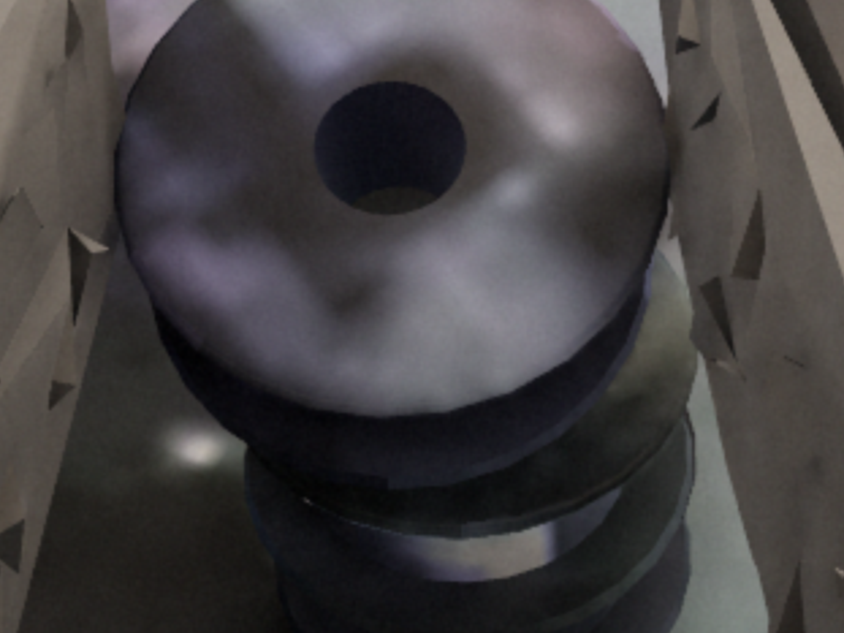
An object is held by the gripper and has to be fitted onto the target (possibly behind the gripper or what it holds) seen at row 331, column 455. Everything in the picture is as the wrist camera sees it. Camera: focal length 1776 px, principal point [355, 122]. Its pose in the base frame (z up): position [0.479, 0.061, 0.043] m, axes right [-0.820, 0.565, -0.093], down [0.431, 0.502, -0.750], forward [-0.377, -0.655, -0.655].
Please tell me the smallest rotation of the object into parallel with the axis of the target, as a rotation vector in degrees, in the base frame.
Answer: [17, -9, 0]
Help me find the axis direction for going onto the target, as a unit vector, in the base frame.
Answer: [0.00, 0.00, -1.00]
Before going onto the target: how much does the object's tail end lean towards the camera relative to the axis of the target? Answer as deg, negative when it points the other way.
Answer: 19
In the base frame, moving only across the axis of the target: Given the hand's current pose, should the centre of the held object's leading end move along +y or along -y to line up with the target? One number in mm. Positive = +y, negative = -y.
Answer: 1
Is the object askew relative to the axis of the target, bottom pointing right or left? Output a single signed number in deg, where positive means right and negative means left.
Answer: -1
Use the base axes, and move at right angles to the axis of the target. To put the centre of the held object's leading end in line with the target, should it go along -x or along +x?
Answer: -x
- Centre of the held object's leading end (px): [398, 247]
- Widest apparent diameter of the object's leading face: 503 px
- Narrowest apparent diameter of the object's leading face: 453 px
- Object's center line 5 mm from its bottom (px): [393, 194]
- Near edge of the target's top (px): [477, 531]
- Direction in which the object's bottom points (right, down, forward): [0.06, 0.50, 0.86]
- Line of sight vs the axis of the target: 42 deg
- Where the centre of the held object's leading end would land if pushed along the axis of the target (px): [408, 341]
